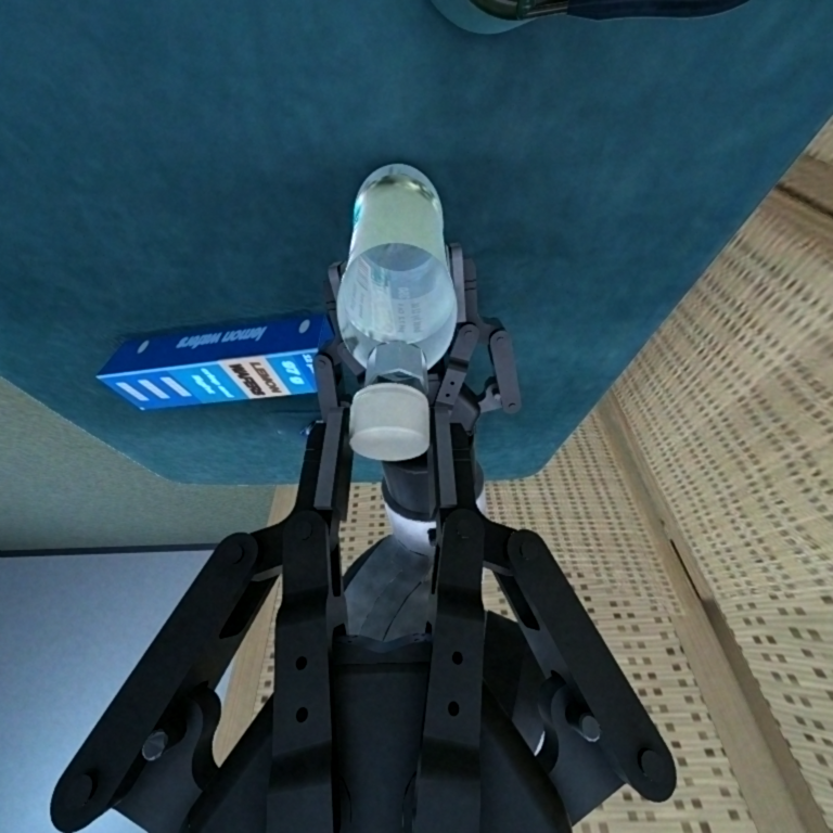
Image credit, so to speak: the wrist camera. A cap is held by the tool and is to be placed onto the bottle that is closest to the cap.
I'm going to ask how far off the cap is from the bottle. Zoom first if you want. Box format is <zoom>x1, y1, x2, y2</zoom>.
<zoom>320, 320, 460, 460</zoom>
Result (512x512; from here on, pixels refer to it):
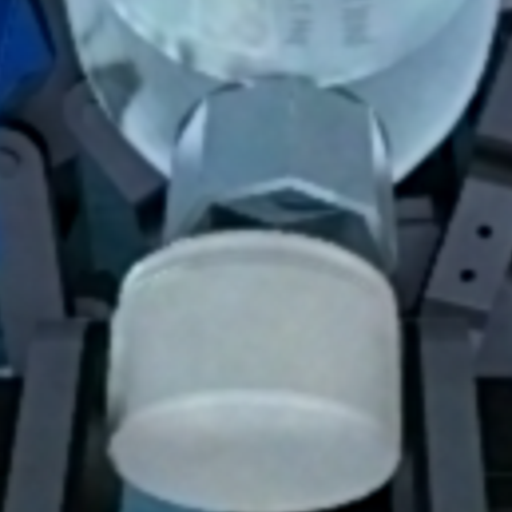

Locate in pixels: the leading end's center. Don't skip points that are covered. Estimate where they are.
(259, 307)

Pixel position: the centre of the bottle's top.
(281, 259)

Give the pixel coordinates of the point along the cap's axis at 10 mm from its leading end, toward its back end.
(256, 388)

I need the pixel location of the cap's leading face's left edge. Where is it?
(121, 303)

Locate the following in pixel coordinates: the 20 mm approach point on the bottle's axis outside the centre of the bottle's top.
(280, 414)

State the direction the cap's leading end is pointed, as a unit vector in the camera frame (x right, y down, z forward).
[-0.01, -0.87, 0.48]

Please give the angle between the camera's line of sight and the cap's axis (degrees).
59

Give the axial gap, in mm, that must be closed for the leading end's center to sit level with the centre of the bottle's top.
3.8 mm

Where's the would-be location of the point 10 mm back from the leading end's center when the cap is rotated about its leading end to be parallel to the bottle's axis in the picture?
(257, 382)

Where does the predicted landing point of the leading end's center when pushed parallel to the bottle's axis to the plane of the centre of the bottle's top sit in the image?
(259, 280)

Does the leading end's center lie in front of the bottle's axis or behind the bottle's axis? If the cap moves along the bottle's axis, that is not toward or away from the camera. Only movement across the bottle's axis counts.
behind

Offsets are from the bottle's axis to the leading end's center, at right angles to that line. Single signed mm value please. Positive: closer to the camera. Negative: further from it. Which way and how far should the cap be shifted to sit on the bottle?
3.6

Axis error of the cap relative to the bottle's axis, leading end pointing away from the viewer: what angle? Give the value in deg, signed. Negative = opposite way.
-7

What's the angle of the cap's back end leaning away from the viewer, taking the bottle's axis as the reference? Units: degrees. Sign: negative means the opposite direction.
7

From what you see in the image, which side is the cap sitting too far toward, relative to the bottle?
The left
